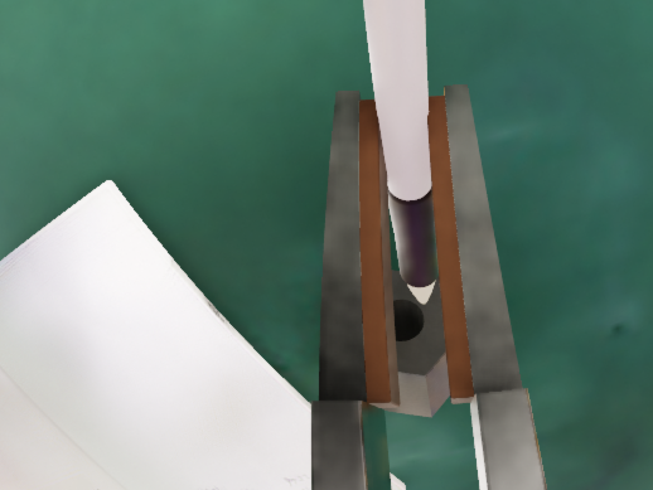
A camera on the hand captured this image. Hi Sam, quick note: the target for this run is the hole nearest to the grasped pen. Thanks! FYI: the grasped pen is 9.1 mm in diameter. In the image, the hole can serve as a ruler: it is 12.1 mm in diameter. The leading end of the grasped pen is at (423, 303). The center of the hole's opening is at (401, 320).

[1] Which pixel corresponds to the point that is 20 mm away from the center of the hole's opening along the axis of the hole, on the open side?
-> (395, 289)
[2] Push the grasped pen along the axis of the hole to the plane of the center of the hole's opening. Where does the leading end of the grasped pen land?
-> (424, 306)
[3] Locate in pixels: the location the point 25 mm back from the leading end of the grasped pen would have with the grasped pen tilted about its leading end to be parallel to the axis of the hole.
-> (419, 261)
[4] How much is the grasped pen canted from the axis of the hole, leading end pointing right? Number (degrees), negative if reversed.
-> +1
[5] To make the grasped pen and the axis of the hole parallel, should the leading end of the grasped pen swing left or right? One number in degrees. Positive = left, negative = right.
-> +1
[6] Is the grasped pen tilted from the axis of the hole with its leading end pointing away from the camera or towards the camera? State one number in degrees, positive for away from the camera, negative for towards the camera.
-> 0
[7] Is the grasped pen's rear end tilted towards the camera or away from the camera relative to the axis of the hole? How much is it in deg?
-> 0°
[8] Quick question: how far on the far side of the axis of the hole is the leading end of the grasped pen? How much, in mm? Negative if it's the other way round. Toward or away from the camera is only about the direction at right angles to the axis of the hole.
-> +3
